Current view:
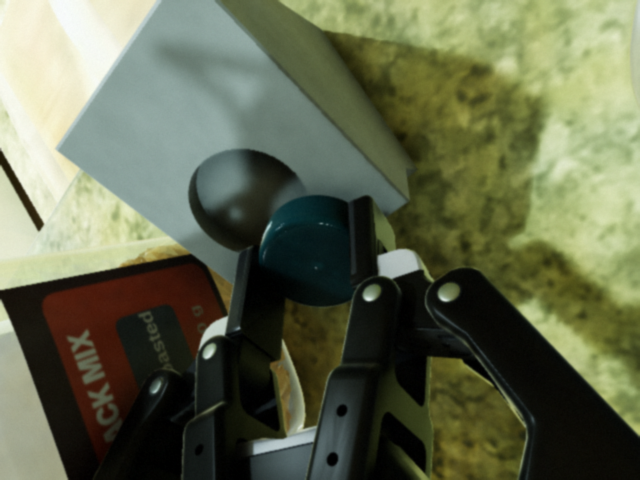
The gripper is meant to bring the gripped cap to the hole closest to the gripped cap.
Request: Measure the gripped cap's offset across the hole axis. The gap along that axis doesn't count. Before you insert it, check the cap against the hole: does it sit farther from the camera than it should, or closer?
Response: Farther
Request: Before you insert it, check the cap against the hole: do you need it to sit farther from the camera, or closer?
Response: Closer
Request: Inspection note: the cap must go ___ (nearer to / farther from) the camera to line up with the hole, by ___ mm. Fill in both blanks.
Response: Nearer to, 3.9 mm
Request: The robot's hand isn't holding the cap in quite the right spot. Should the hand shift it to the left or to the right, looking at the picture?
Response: It should shift it to the left.
